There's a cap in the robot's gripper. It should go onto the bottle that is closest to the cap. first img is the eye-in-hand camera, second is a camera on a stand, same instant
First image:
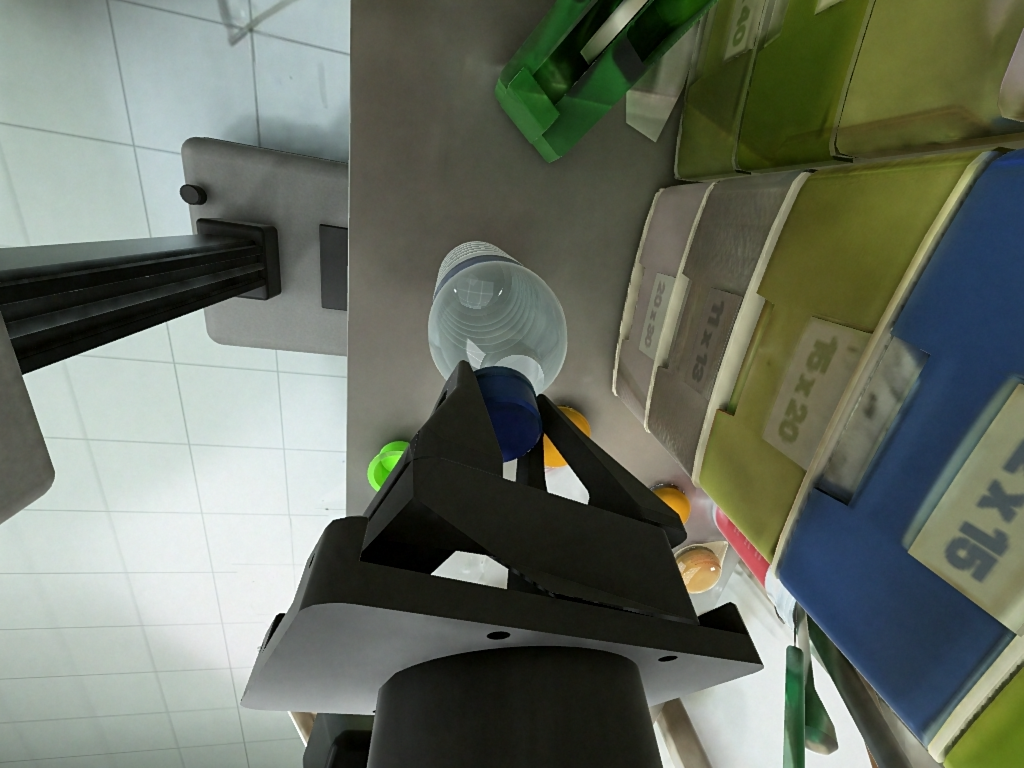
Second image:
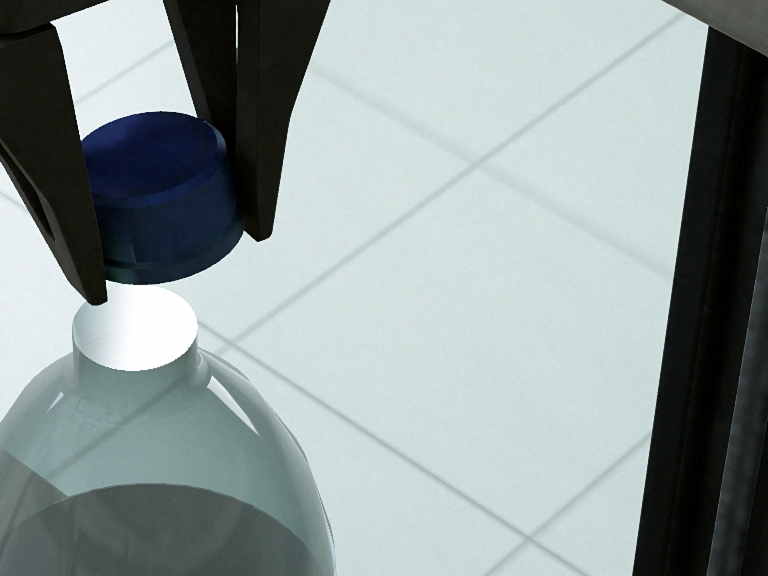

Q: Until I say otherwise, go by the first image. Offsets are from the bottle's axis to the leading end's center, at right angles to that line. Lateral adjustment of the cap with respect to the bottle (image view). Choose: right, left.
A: Right
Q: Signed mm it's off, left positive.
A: 12 mm
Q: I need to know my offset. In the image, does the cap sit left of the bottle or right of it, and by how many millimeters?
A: Left of it, 12 mm
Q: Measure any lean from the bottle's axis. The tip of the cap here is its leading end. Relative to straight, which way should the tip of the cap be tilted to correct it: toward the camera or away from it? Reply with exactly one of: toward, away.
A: away
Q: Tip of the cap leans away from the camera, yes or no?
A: No
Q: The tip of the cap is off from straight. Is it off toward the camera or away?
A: toward
